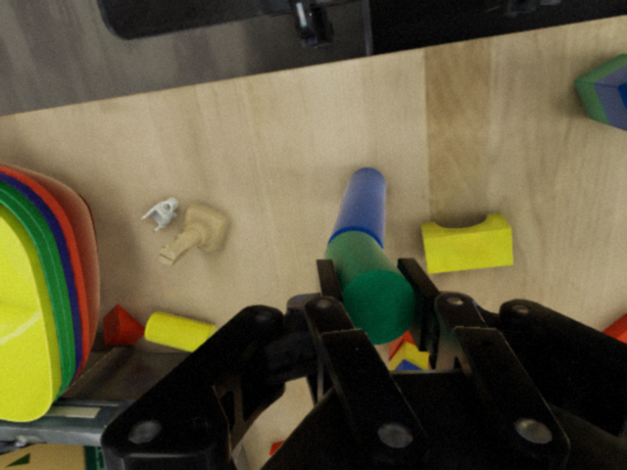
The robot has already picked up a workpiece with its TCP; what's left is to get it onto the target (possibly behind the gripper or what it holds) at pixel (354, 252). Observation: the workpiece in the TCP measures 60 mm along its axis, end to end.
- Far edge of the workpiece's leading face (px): (348, 286)
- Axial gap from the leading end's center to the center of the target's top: 6.5 mm
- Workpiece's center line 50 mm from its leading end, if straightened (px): (341, 317)
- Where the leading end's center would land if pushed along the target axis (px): (353, 253)

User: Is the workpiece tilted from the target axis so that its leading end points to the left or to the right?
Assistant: Left

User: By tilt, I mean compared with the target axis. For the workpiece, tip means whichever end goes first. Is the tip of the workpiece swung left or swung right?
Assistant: It's swung left.

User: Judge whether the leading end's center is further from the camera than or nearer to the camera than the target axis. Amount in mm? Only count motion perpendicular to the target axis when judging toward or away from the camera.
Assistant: Further, 0.4 mm

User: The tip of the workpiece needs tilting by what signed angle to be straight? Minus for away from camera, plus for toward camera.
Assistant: +12°
